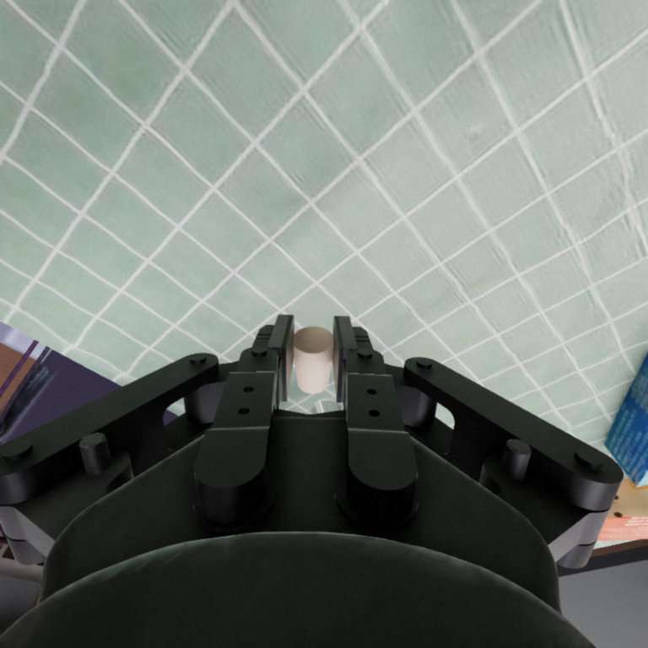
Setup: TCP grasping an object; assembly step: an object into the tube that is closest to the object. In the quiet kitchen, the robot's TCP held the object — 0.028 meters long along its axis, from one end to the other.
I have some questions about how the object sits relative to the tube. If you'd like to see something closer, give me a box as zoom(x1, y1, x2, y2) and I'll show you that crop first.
zoom(230, 300, 390, 460)
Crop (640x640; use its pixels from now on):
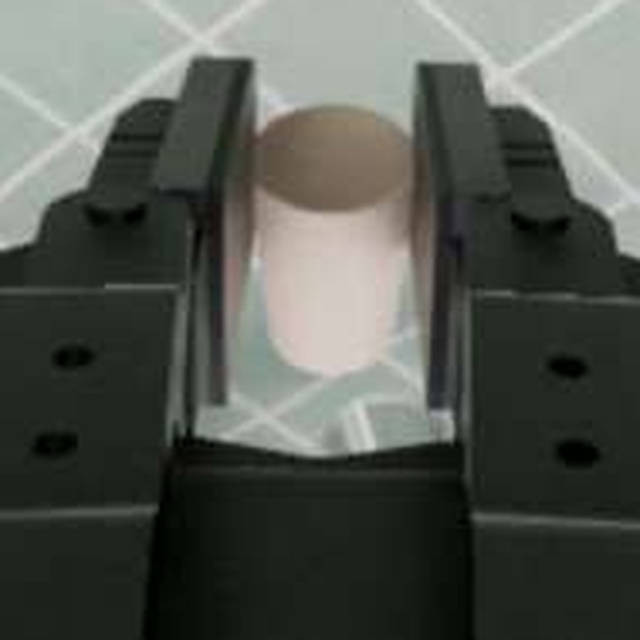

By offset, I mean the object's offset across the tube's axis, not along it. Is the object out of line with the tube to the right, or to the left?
left

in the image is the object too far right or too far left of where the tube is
too far left

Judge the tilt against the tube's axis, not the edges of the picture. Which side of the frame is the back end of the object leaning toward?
Right

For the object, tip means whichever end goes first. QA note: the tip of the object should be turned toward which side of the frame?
Right

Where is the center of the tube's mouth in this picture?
[383, 451]

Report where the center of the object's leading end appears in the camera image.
[331, 329]

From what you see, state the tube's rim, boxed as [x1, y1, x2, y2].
[320, 398, 446, 507]

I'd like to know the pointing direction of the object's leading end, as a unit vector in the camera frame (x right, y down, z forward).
[-0.03, 0.79, 0.61]

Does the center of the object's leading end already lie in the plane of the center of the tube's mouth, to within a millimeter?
No

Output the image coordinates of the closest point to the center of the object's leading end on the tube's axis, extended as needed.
[348, 328]

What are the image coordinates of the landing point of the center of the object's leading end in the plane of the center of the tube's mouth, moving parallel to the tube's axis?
[366, 451]
